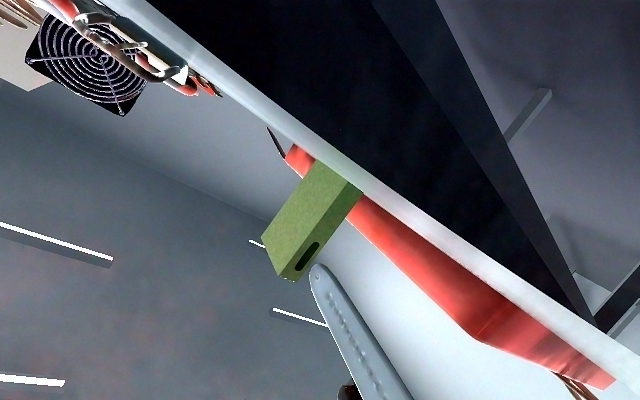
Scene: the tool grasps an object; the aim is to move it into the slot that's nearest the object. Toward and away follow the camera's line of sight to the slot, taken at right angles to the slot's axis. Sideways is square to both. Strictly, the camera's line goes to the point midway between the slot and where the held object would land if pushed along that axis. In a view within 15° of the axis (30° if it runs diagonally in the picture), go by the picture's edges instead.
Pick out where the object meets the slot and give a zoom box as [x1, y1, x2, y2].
[220, 170, 390, 340]
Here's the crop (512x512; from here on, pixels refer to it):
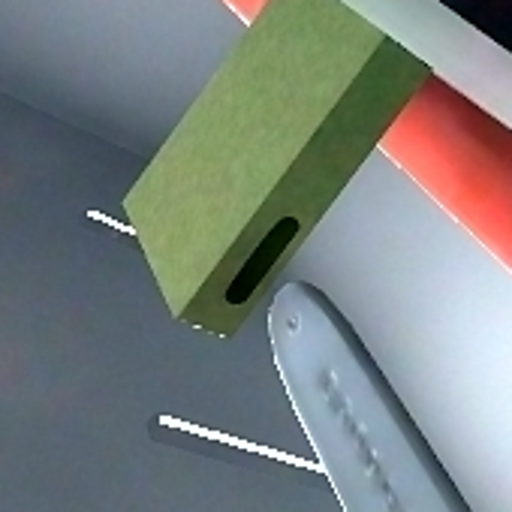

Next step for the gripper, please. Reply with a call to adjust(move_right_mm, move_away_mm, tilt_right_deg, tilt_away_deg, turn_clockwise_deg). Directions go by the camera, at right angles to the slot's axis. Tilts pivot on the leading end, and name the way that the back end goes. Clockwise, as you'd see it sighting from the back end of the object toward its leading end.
adjust(0.4, -4.1, 2, 3, 0)

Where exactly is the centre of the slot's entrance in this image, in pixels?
[261, 260]

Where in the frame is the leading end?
[281, 294]

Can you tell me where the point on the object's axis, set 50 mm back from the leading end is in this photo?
[376, 464]

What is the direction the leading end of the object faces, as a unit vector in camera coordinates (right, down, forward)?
[-0.34, -0.37, 0.86]

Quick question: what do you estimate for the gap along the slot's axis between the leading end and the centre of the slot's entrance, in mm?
8.4 mm

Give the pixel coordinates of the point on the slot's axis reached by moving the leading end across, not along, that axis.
[275, 282]

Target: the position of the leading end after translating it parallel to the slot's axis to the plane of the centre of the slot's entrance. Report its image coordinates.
[267, 273]
